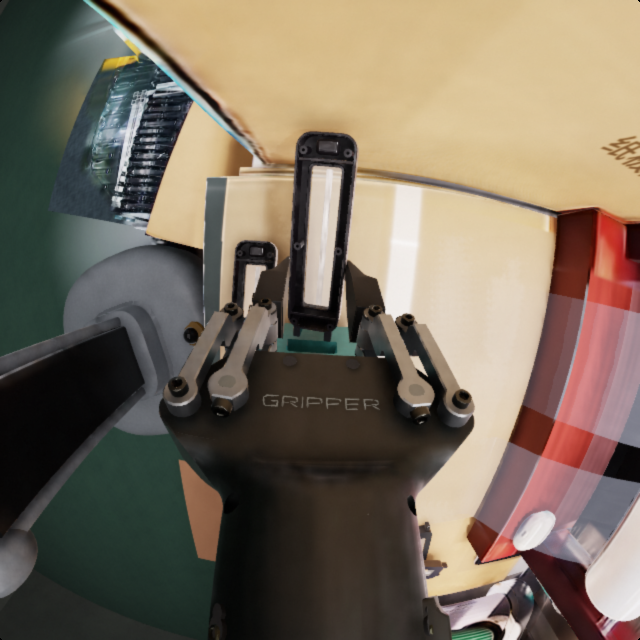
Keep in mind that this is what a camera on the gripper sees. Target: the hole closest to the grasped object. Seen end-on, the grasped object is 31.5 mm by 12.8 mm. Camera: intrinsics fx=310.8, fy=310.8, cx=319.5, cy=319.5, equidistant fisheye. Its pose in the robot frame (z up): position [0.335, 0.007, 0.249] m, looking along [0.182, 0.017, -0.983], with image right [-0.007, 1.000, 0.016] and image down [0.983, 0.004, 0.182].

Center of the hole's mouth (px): x=311, y=346
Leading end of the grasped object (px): x=312, y=336
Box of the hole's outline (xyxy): [285, 338, 337, 354]
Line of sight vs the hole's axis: 55 degrees
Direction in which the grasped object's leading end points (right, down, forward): [-0.08, 0.86, 0.50]
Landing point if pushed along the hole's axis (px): x=312, y=341
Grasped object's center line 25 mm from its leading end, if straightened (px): x=315, y=301
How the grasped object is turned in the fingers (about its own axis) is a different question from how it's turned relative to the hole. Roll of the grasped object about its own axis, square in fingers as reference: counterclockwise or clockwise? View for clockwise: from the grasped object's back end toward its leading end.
Clockwise
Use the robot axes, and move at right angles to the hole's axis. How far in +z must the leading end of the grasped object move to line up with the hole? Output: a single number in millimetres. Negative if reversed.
5
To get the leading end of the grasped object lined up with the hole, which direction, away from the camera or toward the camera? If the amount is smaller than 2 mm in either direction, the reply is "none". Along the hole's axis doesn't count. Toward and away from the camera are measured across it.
Toward
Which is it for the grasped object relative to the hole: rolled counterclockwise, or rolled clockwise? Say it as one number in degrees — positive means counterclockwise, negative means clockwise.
-11
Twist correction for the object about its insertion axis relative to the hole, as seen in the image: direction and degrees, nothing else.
counterclockwise 11°
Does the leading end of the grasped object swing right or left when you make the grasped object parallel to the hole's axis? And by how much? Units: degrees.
0 degrees
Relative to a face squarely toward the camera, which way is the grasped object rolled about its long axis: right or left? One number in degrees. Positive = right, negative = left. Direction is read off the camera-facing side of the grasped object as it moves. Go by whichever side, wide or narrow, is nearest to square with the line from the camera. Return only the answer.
-9
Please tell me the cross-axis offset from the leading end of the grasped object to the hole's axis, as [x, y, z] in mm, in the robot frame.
[1.8, -0.2, 4.9]
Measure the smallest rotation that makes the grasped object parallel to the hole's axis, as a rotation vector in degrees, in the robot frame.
[0, 0, 0]
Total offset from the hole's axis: 5 mm
